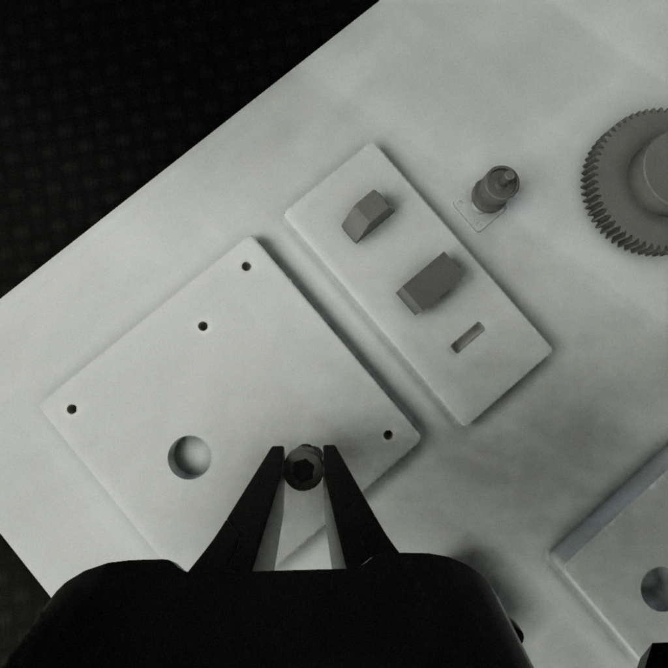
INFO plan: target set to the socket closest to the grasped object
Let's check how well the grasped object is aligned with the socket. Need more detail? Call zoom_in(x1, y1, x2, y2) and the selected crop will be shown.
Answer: zoom_in(250, 400, 350, 500)
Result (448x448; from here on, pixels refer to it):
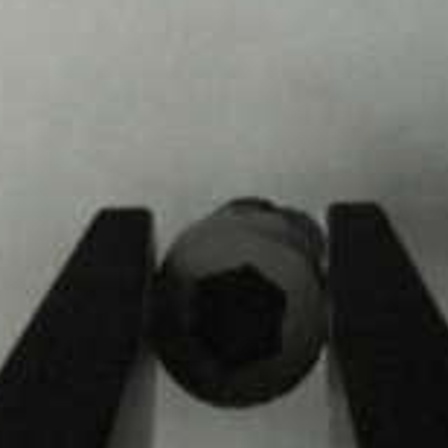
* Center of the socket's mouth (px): (280, 257)
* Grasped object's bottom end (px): (248, 245)
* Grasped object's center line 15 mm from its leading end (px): (243, 281)
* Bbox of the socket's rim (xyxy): [231, 207, 329, 307]
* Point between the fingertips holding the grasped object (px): (239, 251)
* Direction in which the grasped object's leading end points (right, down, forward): [-0.04, 0.08, 1.00]
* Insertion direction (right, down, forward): [-0.02, 0.07, 1.00]
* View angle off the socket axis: 11°
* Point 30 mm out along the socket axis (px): (271, 336)
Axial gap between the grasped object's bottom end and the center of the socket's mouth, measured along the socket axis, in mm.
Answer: Unclear from nearly end-on: roughly 0 to 14 mm. A look from the side would settle it.
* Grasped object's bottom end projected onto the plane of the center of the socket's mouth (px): (252, 222)
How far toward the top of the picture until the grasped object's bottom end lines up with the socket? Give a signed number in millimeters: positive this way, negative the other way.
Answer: -3.1
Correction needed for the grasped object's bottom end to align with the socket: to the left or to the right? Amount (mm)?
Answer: 2.5 mm right
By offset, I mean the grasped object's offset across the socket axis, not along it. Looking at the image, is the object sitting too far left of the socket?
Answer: Yes
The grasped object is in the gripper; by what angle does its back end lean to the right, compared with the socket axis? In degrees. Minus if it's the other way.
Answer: 1
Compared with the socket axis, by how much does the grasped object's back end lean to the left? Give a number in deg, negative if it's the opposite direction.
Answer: -1
